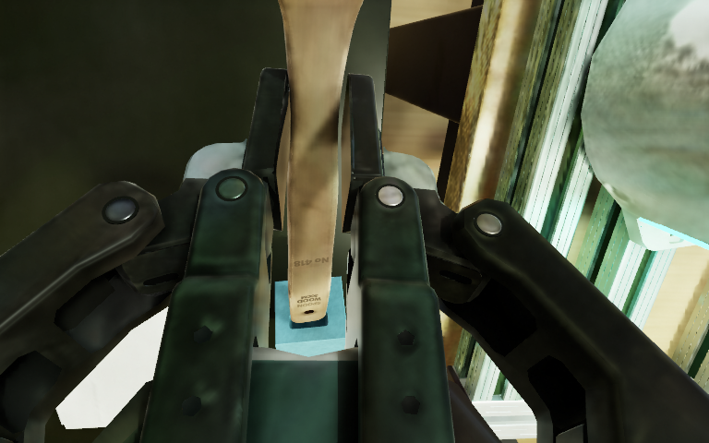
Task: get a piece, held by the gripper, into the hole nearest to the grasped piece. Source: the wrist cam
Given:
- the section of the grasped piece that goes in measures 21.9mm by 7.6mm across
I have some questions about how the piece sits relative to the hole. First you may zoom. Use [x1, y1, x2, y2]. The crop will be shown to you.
[240, 240, 380, 380]
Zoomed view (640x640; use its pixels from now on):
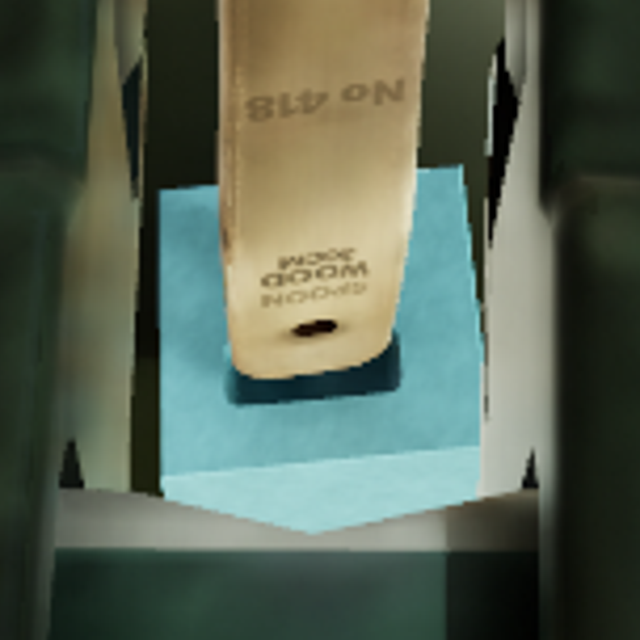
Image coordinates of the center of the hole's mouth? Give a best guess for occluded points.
(312, 365)
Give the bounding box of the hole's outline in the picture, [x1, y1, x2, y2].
[223, 324, 403, 408]
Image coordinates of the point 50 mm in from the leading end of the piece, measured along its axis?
(313, 219)
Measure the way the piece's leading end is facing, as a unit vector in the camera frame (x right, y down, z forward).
[-0.11, 0.50, 0.86]
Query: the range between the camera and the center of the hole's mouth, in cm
28.0 cm
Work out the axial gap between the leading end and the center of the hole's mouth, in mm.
4.2 mm
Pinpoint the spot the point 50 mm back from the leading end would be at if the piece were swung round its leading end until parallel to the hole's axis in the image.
(290, 169)
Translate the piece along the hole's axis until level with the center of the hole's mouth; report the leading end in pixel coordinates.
(309, 364)
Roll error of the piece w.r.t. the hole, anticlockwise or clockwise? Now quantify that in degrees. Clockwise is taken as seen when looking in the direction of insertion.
Anticlockwise, 4 degrees
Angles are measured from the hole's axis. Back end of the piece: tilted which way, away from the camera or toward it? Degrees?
Toward the camera, 8°
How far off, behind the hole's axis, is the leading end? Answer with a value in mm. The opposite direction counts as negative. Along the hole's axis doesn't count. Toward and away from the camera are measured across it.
0.3
